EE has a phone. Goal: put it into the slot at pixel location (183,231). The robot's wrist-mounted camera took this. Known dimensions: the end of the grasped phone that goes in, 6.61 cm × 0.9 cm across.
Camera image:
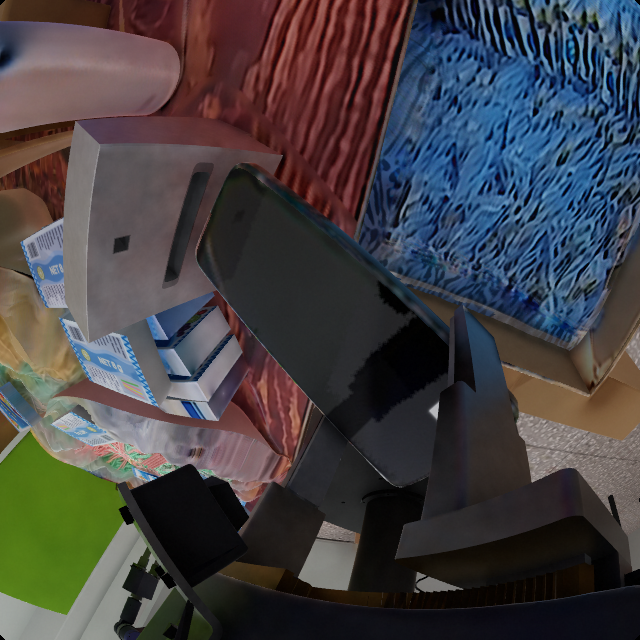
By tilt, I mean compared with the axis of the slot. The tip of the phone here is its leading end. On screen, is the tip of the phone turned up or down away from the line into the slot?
up
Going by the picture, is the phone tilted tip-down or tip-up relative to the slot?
tip-up
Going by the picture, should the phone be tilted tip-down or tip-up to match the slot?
tip-down
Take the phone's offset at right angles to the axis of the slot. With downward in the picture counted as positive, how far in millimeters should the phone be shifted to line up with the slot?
+19 mm
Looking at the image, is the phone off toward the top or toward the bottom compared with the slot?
It's off toward the top of the image.
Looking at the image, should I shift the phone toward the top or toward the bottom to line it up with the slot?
Shift it toward the bottom of the image.
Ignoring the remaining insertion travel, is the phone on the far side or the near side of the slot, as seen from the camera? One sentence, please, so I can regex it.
It is on the near side.
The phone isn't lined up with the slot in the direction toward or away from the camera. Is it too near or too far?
Too near
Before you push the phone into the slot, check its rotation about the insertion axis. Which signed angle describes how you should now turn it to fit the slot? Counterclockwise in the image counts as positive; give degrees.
-2.2°
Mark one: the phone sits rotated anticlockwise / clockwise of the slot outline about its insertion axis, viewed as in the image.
anticlockwise
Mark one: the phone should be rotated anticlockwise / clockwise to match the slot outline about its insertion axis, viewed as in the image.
clockwise
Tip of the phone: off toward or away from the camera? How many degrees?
Toward, 5.2°
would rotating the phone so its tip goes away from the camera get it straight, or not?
yes
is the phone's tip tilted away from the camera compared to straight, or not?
no
